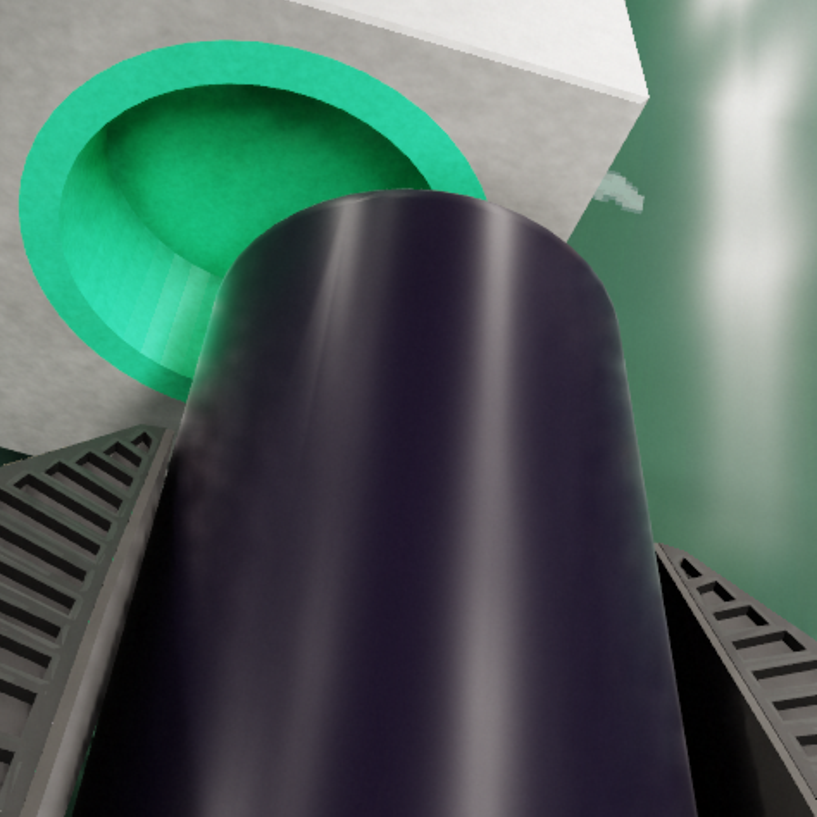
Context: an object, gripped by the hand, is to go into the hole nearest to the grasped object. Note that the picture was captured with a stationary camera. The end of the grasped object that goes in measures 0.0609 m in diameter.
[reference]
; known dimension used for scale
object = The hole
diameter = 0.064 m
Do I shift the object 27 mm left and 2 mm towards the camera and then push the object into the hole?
Yes. It's already straight, so go ahead.
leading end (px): x=409, y=348
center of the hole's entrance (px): x=251, y=258
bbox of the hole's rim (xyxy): [59, 84, 451, 395]
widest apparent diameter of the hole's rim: 399 px
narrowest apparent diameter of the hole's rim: 303 px
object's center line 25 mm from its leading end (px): x=400, y=480
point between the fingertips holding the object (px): x=383, y=557
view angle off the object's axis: 45°

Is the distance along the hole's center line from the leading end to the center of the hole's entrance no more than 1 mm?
no
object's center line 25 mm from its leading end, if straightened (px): x=400, y=478
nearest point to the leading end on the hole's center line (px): x=238, y=310
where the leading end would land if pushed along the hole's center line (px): x=412, y=293
